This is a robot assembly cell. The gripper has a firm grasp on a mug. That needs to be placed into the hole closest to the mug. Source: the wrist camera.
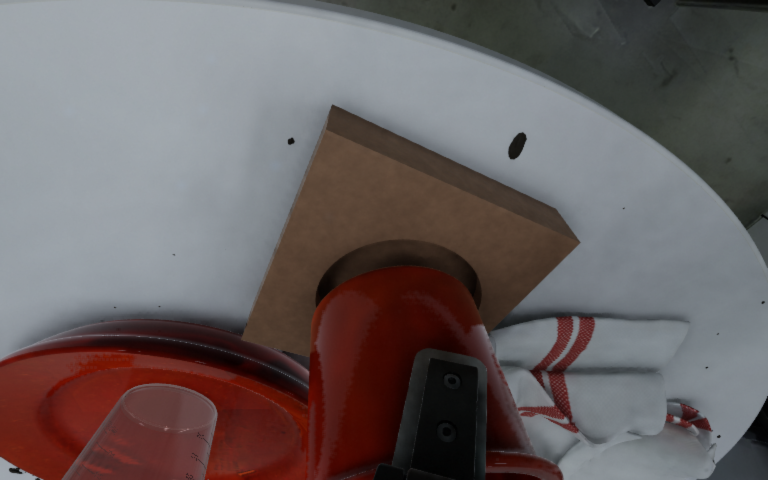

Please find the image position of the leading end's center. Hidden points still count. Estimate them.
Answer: [393, 318]

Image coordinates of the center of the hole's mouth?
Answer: [398, 304]

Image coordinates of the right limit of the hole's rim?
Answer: [481, 299]

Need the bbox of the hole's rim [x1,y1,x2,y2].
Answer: [315, 239, 481, 354]

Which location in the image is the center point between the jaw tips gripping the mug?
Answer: [446, 376]

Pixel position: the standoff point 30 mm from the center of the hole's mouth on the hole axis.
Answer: [402, 355]

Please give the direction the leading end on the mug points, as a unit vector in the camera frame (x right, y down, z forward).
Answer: [-0.13, -0.66, 0.74]

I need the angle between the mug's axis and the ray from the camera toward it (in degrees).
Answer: 54 degrees

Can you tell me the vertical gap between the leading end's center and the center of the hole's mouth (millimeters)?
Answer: 7.2 mm

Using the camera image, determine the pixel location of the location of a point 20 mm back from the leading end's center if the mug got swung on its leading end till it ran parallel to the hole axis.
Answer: [395, 352]

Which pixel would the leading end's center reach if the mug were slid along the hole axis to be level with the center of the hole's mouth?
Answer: [392, 307]

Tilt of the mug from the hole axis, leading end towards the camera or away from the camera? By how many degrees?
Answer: towards, 5 degrees

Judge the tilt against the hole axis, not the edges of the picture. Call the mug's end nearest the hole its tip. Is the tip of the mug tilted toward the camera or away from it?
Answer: toward

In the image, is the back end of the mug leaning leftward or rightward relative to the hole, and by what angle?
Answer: Rightward, 5°

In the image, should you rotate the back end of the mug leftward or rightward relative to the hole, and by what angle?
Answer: Leftward, 5°

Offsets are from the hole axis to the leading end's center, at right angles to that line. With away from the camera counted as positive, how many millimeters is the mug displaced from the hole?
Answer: 1.5 mm

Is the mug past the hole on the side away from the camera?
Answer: Yes
